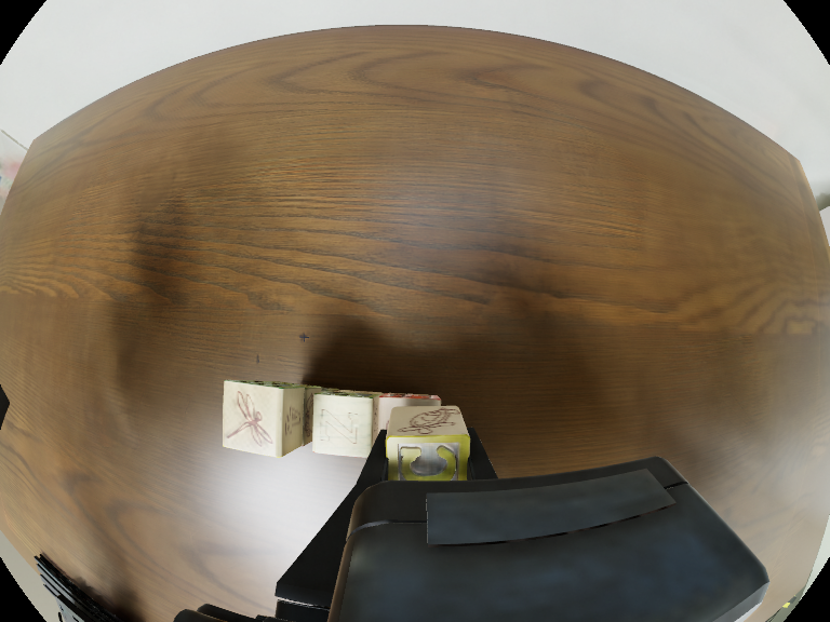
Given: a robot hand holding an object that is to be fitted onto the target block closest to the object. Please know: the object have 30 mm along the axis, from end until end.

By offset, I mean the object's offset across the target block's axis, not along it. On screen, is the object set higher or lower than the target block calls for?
lower

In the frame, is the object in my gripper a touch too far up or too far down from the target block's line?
down

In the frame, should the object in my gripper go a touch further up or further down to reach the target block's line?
up

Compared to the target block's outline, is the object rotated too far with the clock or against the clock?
against

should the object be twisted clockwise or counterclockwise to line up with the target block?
clockwise

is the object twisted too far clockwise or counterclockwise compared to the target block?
counterclockwise

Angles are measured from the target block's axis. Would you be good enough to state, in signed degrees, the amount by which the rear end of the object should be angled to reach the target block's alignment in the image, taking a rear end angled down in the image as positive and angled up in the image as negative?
-15°

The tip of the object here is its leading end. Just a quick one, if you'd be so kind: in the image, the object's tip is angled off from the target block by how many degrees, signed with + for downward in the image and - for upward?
-15°

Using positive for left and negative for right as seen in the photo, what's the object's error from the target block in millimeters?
-7.6 mm

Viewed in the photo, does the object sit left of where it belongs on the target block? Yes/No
No

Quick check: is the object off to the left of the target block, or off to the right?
It's off to the right.
